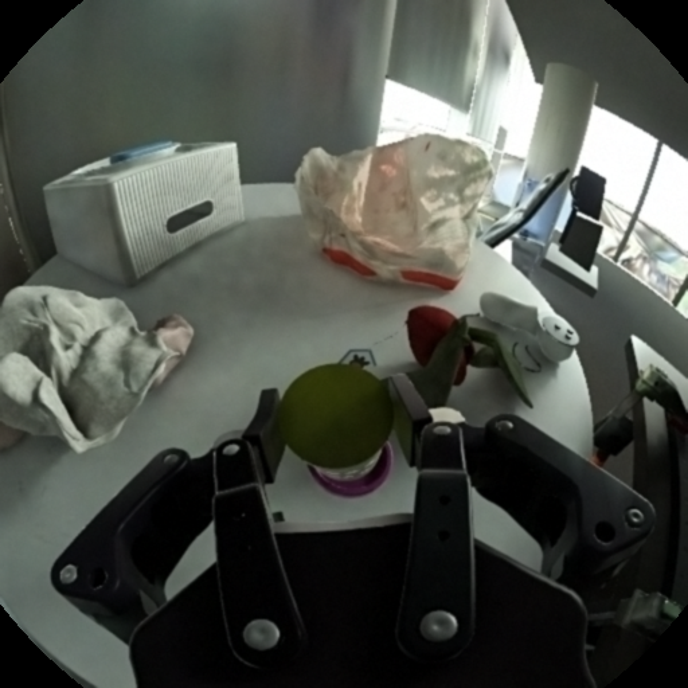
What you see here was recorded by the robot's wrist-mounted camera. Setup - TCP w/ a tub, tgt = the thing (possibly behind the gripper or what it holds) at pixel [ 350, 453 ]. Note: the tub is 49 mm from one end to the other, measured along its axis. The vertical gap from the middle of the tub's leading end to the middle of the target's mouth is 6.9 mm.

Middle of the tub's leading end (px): (345, 448)
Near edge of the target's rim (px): (340, 487)
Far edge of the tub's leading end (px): (352, 418)
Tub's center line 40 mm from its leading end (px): (341, 420)
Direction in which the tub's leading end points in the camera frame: [0.04, 0.62, 0.79]
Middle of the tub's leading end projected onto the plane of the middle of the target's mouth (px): (343, 454)

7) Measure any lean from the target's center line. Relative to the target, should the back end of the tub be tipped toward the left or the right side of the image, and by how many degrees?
Toward the right side, 6.3 degrees

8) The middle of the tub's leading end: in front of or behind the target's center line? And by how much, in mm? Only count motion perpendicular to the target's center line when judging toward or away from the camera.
In front, 1.1 mm

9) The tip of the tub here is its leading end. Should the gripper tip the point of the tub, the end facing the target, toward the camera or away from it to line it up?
Toward the camera

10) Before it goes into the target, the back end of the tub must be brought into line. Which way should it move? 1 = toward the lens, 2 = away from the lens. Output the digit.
2
